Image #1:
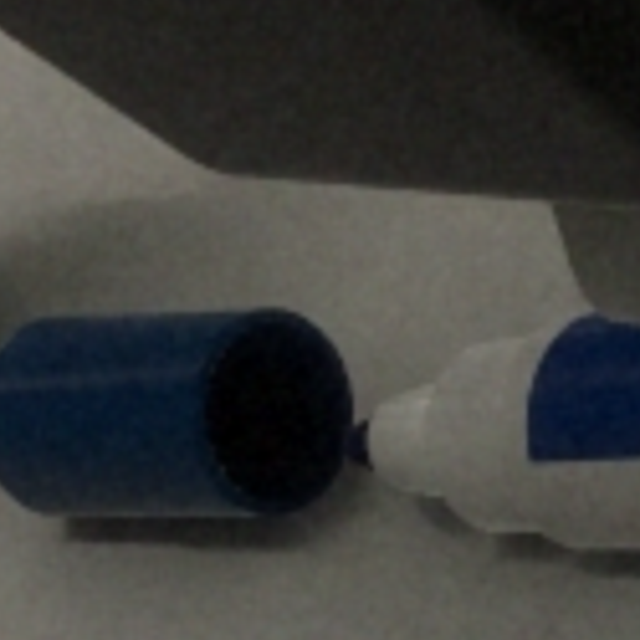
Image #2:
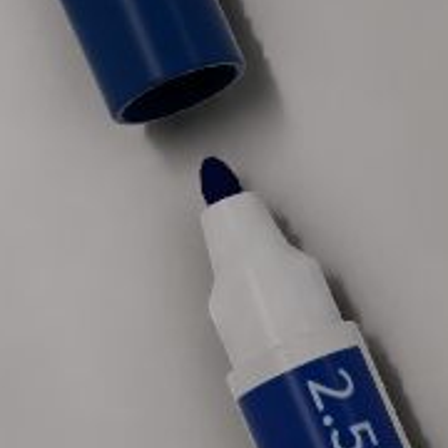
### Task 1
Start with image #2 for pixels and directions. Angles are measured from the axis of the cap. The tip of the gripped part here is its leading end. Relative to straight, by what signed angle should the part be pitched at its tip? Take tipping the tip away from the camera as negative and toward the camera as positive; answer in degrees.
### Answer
+2°
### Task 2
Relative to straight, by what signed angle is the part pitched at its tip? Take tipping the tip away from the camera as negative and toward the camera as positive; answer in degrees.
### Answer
-2°
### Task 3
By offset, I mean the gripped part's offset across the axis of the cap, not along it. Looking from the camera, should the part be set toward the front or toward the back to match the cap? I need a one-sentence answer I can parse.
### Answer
It should be set toward the front.
